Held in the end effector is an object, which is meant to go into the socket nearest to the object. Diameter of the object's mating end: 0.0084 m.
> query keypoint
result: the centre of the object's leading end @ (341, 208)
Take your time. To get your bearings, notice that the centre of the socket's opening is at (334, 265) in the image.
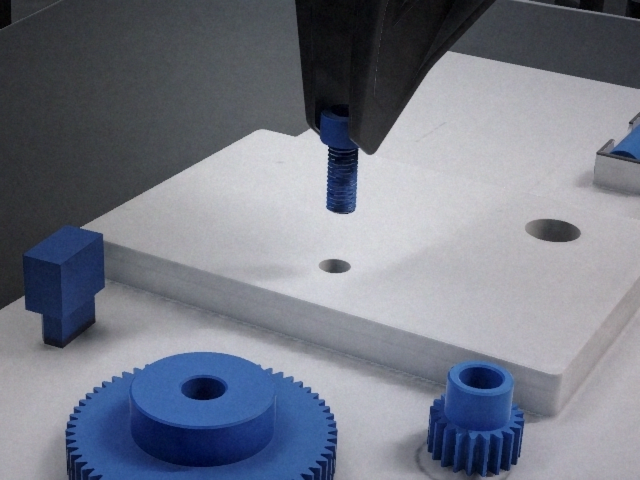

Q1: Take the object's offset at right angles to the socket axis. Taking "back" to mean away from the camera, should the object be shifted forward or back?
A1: back
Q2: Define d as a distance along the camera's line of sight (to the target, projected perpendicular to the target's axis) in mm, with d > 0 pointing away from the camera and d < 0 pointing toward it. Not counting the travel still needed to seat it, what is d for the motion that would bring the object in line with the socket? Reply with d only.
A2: 3.4
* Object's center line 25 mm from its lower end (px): (345, 123)
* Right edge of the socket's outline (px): (350, 266)
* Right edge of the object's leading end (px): (356, 209)
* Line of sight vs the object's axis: 65°
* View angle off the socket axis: 64°
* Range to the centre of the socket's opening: 38.6 cm
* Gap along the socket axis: 19.3 mm
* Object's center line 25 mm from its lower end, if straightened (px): (345, 122)
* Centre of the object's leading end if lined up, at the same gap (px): (338, 203)
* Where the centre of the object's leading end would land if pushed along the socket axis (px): (337, 271)
